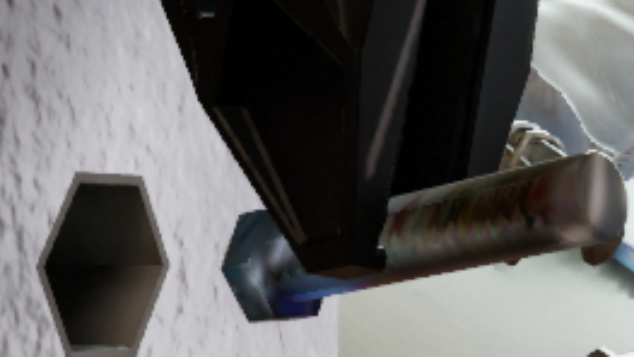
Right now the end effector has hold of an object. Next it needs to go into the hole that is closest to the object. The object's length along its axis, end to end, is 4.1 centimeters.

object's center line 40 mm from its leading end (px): (595, 195)
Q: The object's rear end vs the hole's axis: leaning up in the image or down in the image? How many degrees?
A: up, 9°
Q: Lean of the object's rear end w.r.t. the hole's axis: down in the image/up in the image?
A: up
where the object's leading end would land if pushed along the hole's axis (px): (162, 266)
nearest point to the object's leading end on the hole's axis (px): (209, 267)
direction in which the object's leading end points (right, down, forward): [-0.75, 0.27, 0.61]
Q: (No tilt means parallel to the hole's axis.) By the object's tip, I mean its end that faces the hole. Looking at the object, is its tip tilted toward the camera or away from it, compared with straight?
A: away
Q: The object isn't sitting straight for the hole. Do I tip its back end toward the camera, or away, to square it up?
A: Away
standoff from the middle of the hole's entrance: 12.4 mm
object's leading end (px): (263, 268)
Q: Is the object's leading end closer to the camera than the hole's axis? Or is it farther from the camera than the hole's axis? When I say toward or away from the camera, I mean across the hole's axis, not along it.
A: farther
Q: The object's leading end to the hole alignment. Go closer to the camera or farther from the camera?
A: closer
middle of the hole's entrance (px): (106, 265)
